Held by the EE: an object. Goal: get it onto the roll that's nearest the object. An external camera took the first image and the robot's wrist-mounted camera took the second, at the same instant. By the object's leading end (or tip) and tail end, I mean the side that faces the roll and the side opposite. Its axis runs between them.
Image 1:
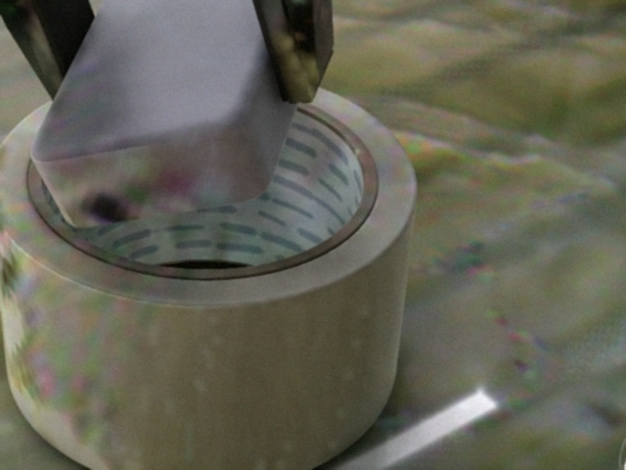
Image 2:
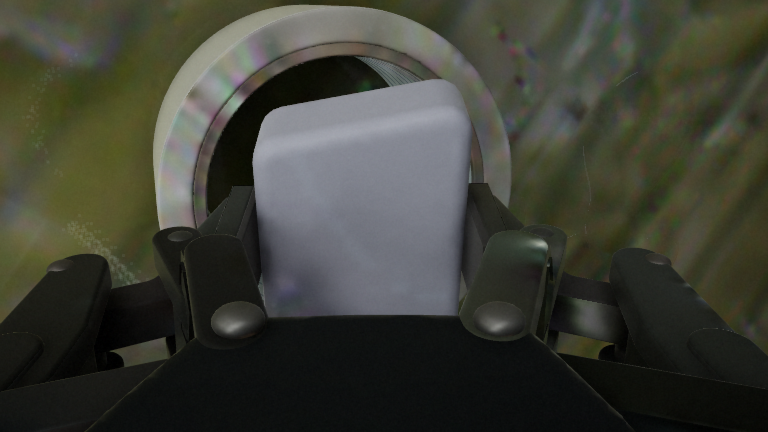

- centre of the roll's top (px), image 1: (205, 170)
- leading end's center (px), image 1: (204, 115)
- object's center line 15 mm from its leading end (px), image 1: (183, 65)
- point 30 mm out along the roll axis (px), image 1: (206, 57)
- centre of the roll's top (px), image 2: (347, 194)
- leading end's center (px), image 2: (362, 211)
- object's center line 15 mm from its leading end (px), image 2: (362, 242)
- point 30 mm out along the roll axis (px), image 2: (378, 224)
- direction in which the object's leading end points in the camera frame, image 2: [-0.03, -0.49, 0.87]
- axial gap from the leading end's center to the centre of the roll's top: 15.3 mm
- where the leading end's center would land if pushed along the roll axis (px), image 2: (347, 197)
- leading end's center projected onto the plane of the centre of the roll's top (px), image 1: (204, 171)

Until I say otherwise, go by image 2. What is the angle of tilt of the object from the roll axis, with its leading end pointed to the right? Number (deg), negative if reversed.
+15

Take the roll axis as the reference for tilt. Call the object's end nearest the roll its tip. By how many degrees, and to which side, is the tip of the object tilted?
15° to the right

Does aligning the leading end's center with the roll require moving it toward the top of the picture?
yes

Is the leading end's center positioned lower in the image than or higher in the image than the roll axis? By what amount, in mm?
0.6 mm lower

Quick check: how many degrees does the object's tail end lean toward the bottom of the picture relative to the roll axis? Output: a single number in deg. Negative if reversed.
+13

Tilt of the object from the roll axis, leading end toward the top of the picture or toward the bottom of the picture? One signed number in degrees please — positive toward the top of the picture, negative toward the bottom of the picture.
+13
